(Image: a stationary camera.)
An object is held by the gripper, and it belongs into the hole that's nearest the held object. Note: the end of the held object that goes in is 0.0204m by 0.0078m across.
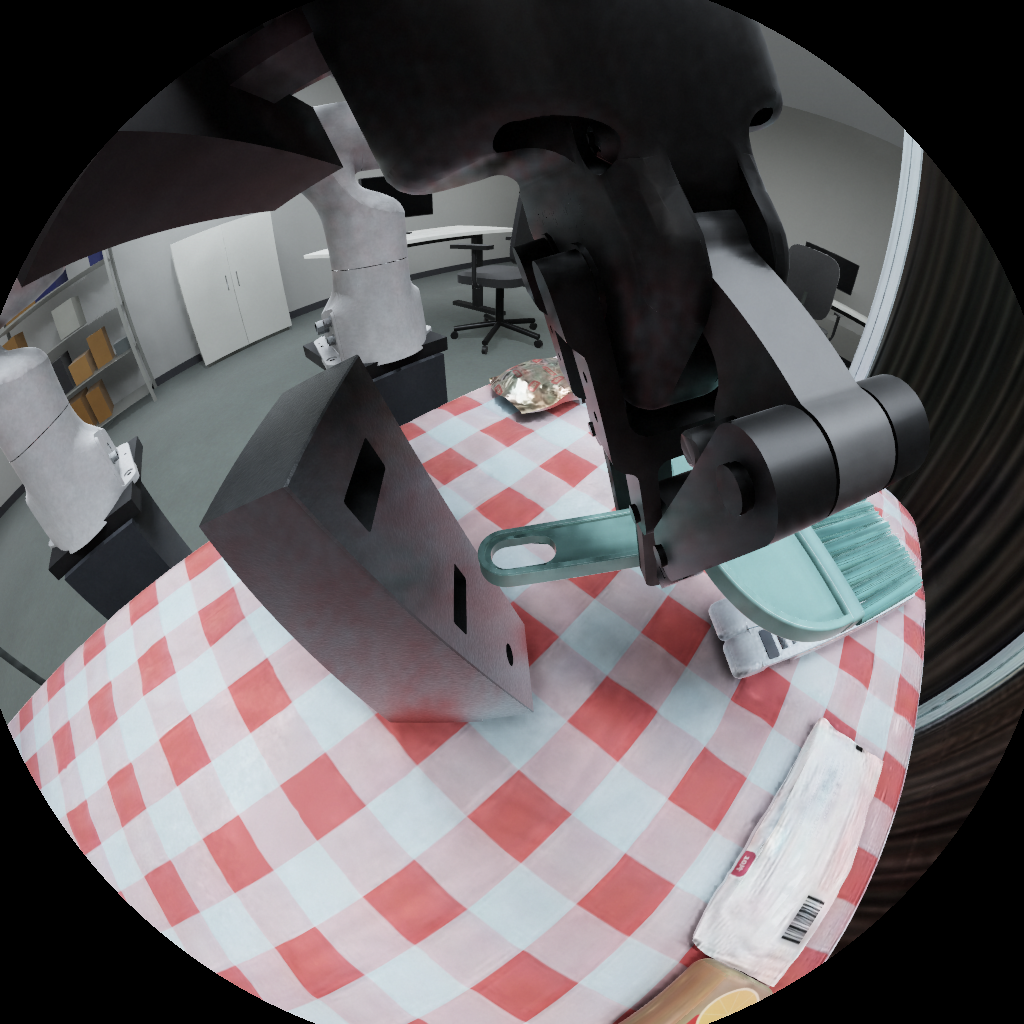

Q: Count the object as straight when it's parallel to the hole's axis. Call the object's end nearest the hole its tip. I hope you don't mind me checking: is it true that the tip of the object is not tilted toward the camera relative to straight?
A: No

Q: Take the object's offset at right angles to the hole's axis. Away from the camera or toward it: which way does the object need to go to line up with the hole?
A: away

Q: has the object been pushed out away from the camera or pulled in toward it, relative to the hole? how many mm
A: pulled in toward the camera, 2.0 mm

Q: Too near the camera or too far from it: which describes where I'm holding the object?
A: Too near the camera.

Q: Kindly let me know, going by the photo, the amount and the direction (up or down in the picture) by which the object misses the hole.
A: Up, 11.2 mm

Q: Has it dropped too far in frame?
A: No

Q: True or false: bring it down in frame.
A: True

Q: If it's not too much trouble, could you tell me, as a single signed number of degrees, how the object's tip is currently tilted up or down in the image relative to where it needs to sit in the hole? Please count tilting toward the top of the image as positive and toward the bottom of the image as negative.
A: +5°
